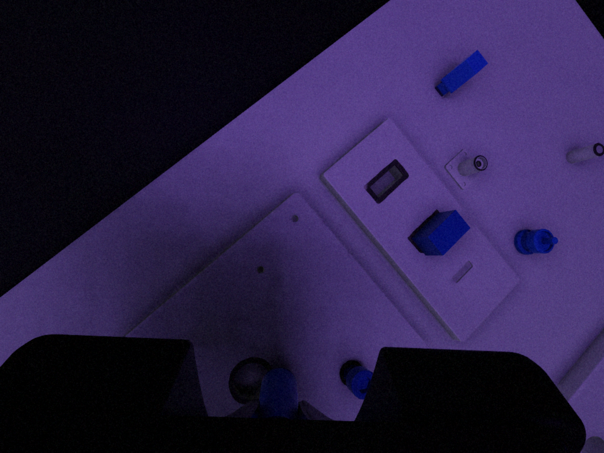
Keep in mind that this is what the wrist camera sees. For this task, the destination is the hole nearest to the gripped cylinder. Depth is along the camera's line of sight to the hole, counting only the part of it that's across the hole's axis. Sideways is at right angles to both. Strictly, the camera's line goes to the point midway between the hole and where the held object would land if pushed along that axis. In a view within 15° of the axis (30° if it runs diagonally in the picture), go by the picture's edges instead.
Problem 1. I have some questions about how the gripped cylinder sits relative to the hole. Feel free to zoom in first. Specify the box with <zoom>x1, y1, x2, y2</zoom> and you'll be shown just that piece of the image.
<zoom>220, 320, 350, 450</zoom>
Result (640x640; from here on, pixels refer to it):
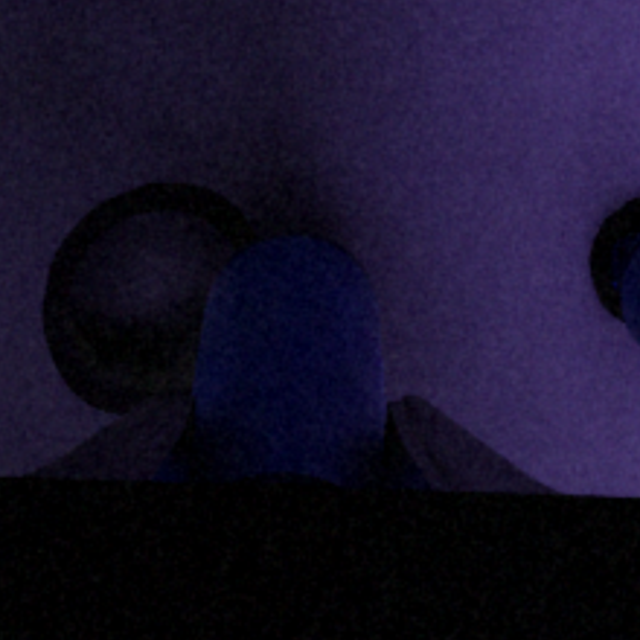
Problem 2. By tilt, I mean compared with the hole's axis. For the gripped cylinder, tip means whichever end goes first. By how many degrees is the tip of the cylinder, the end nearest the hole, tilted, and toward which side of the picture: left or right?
10° to the right
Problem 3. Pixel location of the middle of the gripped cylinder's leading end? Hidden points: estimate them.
x=292, y=315
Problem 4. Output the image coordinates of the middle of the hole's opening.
x=158, y=302
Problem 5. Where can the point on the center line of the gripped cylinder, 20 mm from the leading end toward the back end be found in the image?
x=288, y=407
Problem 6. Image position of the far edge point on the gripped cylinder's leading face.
x=324, y=396
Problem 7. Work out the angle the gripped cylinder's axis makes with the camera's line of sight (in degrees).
21
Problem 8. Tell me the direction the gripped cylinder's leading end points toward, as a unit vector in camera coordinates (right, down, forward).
[-0.04, 0.01, 1.00]
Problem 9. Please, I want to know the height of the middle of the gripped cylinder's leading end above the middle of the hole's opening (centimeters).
0.79
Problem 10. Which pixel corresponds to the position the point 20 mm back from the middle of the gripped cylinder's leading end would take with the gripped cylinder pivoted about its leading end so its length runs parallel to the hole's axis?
x=329, y=389
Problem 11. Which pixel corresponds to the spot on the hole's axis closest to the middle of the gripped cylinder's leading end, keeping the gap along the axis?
x=166, y=328
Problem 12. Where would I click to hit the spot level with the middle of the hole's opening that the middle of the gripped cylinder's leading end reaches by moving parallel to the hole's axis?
x=279, y=289
